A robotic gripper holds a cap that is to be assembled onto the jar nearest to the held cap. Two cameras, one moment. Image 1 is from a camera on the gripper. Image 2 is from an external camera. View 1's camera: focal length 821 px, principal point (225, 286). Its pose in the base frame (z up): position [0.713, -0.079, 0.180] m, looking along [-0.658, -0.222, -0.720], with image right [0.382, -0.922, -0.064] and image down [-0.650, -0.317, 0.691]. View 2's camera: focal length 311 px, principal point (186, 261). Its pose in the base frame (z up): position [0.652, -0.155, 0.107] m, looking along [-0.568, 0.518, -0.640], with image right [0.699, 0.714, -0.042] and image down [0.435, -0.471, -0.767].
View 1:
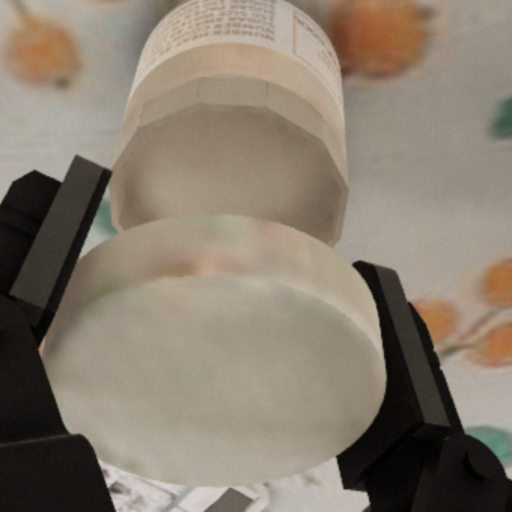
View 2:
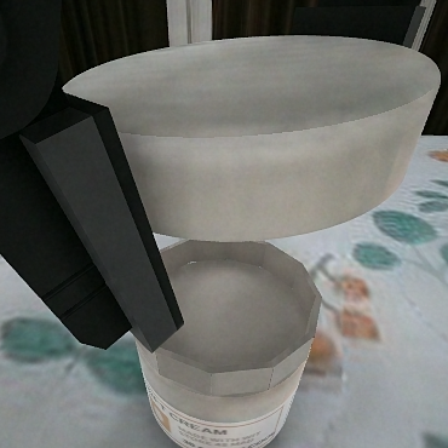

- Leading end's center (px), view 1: (214, 337)
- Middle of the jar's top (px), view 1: (226, 207)
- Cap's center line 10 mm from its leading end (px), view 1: (213, 384)
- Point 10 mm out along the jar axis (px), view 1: (223, 240)
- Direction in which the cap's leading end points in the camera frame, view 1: [0.00, -0.71, 0.70]
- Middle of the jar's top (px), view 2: (221, 287)
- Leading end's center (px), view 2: (231, 147)
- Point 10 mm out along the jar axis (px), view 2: (223, 257)
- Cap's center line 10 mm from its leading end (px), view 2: (231, 86)
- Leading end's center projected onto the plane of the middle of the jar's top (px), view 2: (224, 288)
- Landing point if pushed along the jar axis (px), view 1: (227, 204)
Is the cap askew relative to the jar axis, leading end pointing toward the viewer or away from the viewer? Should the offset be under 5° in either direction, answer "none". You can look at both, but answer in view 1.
none
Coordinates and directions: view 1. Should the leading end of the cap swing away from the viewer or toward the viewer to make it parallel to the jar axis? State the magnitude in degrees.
Away, 1°
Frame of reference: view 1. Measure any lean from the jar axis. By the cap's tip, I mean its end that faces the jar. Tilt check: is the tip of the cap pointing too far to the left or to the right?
left
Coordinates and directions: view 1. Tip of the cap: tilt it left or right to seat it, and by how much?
Right by 4°
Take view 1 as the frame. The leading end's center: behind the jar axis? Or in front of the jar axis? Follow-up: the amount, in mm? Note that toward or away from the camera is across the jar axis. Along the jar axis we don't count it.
In front, 0.7 mm
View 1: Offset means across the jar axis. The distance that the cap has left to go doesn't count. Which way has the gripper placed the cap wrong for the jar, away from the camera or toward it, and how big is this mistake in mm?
Toward the camera, 0.7 mm.
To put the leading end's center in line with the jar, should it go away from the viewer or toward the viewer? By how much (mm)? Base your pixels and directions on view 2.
Away, 0.4 mm
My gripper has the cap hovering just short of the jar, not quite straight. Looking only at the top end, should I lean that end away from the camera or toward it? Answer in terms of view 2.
Away from the camera.
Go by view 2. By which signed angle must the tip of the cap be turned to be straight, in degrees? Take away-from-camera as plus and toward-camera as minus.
-3°
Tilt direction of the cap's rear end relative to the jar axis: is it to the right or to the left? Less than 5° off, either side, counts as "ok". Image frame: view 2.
ok
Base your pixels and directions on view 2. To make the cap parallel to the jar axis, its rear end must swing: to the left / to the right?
Right
